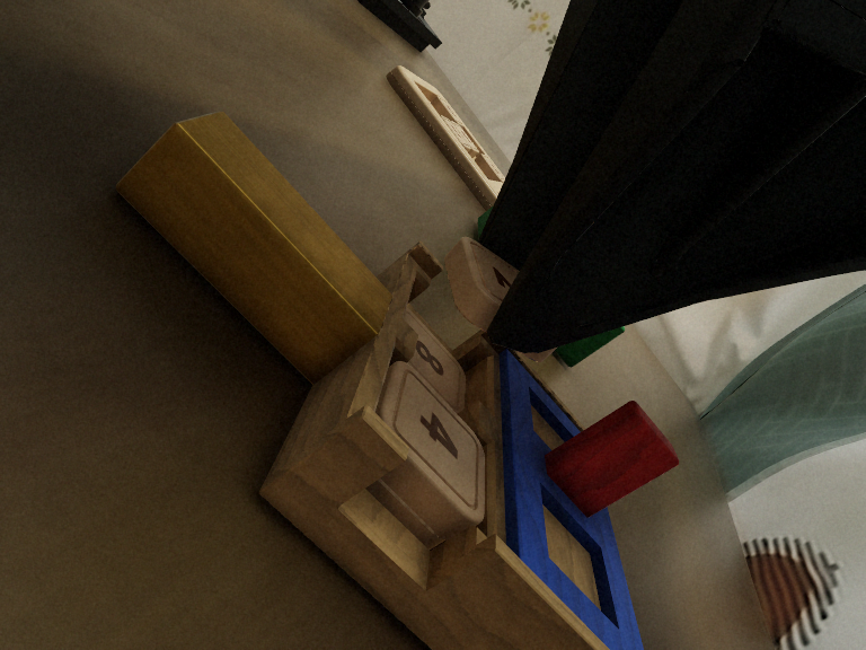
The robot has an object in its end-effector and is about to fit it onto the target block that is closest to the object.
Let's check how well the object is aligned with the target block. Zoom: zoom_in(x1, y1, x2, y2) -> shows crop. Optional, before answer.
zoom_in(280, 140, 580, 440)
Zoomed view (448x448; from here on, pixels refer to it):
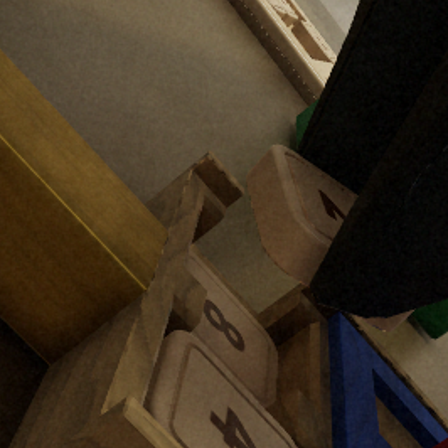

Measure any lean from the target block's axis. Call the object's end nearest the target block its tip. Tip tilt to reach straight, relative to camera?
6.4° toward the camera.

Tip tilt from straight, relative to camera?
6.4° away from the camera.

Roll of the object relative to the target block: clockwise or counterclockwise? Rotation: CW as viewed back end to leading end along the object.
counterclockwise

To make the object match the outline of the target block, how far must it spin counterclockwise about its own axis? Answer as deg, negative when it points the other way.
-16.4

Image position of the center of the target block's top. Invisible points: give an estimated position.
(224,325)

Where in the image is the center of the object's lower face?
(317,251)

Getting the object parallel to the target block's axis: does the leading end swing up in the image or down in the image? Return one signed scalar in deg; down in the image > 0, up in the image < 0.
-8.9

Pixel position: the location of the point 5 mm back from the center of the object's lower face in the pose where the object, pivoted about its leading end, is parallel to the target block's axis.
(341,233)

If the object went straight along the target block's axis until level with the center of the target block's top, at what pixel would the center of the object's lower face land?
(224,320)

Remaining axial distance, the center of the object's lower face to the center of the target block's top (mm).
19.8 mm

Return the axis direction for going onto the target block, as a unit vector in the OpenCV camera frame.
[-0.76, 0.58, 0.31]

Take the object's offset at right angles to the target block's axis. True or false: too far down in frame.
False

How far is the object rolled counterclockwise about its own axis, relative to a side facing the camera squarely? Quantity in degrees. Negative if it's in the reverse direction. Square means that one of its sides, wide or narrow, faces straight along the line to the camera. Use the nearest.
31.7

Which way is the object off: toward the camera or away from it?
Away from the camera, 1.5 mm.

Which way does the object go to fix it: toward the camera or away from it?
Toward the camera, 1.5 mm.
